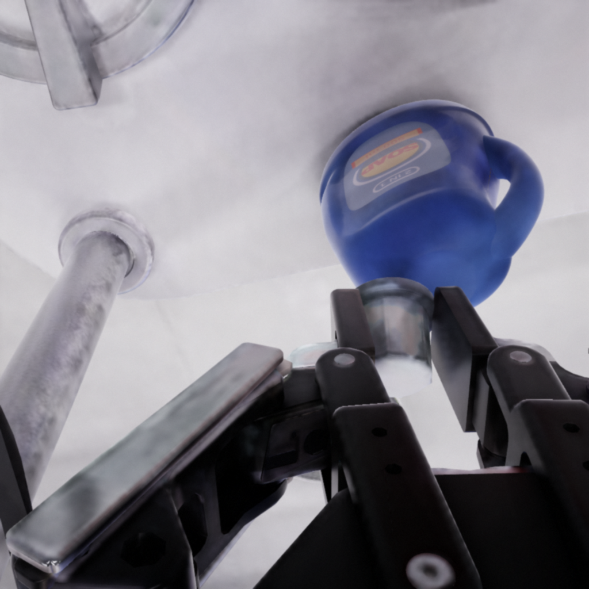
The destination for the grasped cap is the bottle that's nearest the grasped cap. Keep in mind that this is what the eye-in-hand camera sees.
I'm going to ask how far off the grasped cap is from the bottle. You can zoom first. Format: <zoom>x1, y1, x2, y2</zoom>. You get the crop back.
<zoom>190, 160, 510, 480</zoom>
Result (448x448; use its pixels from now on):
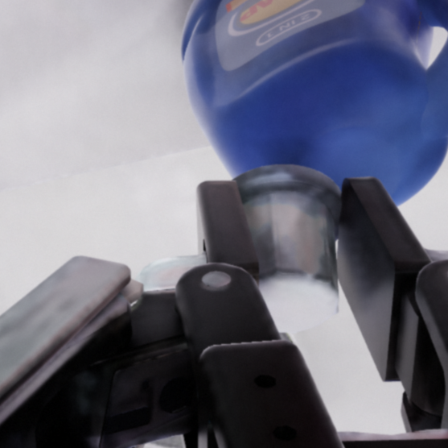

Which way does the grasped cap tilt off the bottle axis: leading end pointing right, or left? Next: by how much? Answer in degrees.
7° right

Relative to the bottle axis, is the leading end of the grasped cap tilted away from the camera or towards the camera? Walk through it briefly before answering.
If it were straight, the grasped cap would be seen about 34° from end-on
It's seen about 49° from end-on
Its tail end leans 49 - 34 = 15° away from the camera, so its leading end points towards the camera
=> towards

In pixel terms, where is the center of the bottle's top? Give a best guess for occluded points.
(351, 173)

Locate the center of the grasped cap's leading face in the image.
(278, 207)

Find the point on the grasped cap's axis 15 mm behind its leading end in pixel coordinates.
(283, 266)

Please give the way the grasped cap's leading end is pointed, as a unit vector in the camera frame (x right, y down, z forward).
[0.04, -0.74, 0.67]

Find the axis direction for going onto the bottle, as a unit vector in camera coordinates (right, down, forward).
[0.00, -0.53, 0.85]

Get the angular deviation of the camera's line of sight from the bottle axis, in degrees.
34

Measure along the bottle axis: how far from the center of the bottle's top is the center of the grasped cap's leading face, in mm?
12.9 mm

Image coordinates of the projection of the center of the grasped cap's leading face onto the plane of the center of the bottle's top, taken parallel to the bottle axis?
(271, 174)
